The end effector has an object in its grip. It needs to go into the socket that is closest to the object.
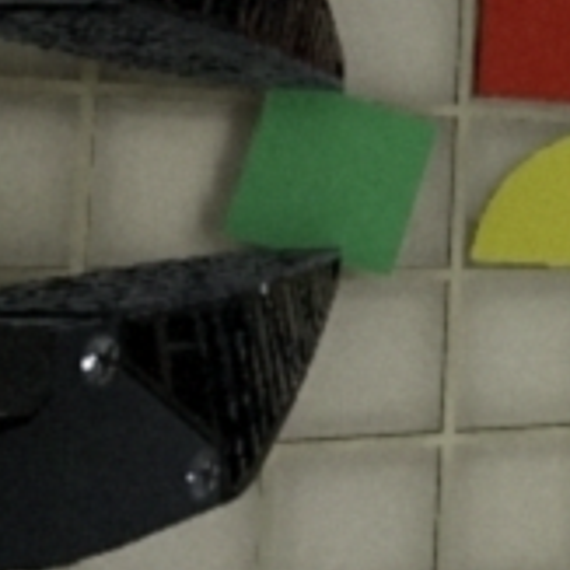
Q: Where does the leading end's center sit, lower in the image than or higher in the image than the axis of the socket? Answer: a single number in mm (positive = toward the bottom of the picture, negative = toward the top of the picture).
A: -2.5

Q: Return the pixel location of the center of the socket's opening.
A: [374, 189]

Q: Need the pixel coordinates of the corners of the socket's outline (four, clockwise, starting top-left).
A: [293, 106], [458, 115], [450, 269], [284, 268]

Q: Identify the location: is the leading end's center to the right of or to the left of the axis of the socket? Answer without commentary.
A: Left

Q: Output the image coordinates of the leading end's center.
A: [329, 177]

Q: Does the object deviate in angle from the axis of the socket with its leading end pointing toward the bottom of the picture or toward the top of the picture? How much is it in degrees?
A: Hard to tell from this view: probably between 3° up and 28° down. I'd look again from closer, or from another side.

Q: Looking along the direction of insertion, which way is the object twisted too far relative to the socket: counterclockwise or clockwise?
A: clockwise

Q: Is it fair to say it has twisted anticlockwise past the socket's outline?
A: No

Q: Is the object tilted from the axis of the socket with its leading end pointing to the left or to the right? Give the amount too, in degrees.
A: Can't tell exactly from this view: probably between 32° left and 3° left. I'd look again from closer, or from another side.

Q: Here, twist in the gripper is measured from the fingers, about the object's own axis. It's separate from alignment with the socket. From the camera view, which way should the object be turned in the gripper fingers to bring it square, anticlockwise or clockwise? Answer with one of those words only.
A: anticlockwise

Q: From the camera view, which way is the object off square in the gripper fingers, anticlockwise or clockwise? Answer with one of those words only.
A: clockwise

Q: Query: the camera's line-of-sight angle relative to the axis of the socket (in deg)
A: 7

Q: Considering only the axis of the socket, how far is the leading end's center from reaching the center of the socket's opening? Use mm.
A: Hard to tell from nearly end-on: probably 1 to 24 mm. A side view would help.

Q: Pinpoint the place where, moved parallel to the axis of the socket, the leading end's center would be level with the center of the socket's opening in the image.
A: [321, 176]

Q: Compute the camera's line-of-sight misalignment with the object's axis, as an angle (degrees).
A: 11
